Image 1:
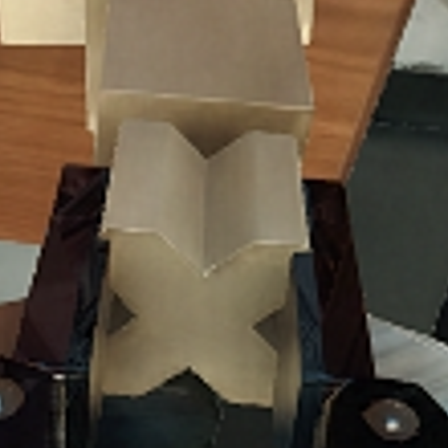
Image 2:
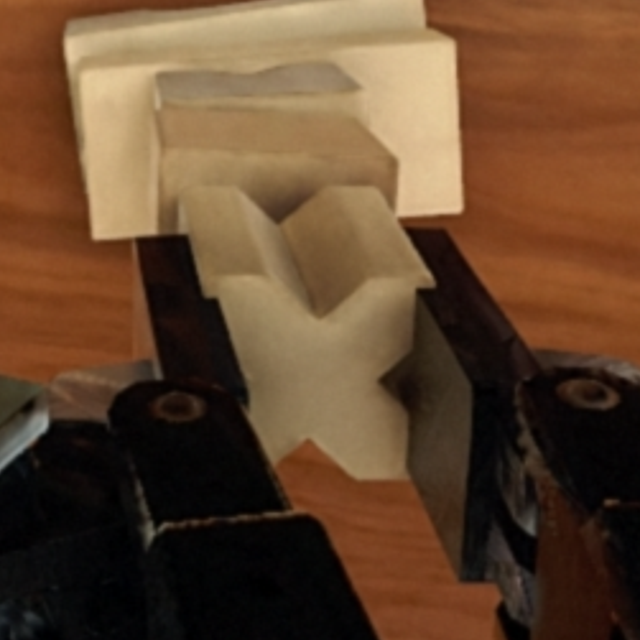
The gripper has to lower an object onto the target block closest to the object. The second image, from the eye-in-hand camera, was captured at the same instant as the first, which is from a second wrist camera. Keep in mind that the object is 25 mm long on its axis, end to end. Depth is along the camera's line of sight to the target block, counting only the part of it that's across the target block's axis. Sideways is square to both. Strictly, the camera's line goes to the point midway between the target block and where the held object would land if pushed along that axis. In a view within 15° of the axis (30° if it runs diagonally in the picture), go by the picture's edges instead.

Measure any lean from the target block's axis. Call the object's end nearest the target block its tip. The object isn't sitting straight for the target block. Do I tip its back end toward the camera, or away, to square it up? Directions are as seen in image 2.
Toward
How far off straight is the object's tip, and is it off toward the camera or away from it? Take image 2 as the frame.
9.9°, toward the camera
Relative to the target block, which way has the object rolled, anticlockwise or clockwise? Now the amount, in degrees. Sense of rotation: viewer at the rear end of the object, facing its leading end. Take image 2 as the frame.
anticlockwise, 1.0°
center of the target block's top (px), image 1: (196, 180)
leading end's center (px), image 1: (200, 201)
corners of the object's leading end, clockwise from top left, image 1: (120, 116), (298, 134), (273, 278), (107, 264)
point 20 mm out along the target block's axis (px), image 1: (198, 289)
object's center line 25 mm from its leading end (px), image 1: (195, 322)
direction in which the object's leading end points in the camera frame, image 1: [-0.05, -0.42, 0.91]
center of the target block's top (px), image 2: (274, 267)
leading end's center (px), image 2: (273, 277)
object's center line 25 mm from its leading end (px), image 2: (313, 380)
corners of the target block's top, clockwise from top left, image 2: (159, 147), (402, 156), (387, 386), (149, 375)
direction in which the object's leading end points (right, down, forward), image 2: [-0.01, -0.30, 0.95]
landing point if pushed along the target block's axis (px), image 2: (269, 268)
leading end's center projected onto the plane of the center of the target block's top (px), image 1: (199, 180)
